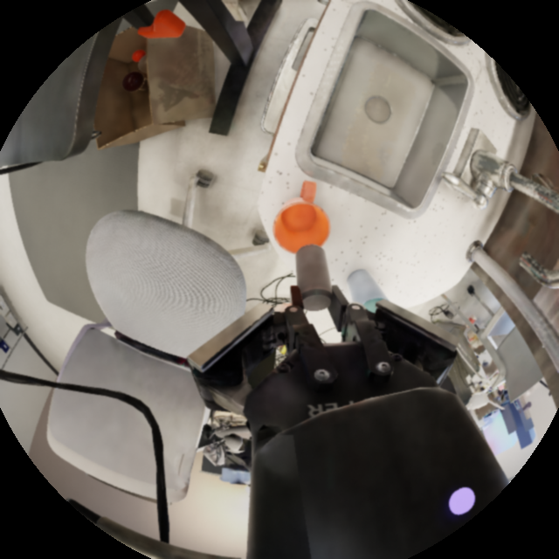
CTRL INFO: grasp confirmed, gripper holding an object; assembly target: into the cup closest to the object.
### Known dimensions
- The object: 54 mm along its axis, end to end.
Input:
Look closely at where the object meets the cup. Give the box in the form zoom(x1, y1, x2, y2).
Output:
zoom(220, 190, 380, 350)
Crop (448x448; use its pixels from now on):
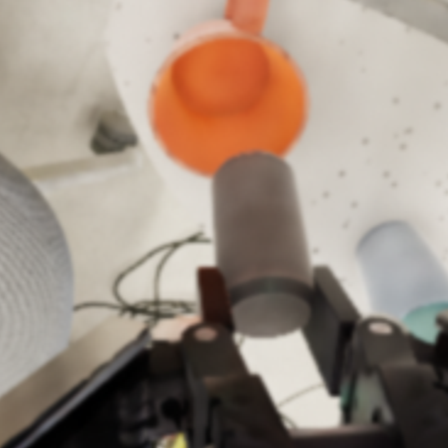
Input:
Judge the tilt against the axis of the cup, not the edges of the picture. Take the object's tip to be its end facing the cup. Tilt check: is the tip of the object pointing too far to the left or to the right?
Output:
right
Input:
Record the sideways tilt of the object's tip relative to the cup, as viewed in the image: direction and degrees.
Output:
Right, 5°
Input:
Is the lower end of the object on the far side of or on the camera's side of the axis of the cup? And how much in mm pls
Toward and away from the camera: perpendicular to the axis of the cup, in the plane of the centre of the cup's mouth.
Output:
Far side, 13.2 mm
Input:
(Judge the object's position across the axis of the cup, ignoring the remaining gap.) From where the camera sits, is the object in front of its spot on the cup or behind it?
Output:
behind
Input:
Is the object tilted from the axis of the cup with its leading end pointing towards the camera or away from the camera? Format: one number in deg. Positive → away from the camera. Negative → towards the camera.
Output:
-13
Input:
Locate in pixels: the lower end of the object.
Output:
[252, 176]
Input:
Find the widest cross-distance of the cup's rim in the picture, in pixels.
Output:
150 px
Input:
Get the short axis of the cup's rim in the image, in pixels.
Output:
136 px
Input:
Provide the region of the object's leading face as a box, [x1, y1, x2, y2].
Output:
[214, 148, 290, 202]
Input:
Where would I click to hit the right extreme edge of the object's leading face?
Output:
[290, 170]
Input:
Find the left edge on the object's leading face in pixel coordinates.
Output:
[215, 183]
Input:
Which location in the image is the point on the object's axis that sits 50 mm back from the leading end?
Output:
[267, 305]
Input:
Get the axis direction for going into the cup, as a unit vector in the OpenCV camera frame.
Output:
[0.00, -0.61, 0.79]
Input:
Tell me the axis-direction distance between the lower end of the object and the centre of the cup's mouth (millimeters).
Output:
25.8 mm
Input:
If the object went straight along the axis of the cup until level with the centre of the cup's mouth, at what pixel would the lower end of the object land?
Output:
[243, 140]
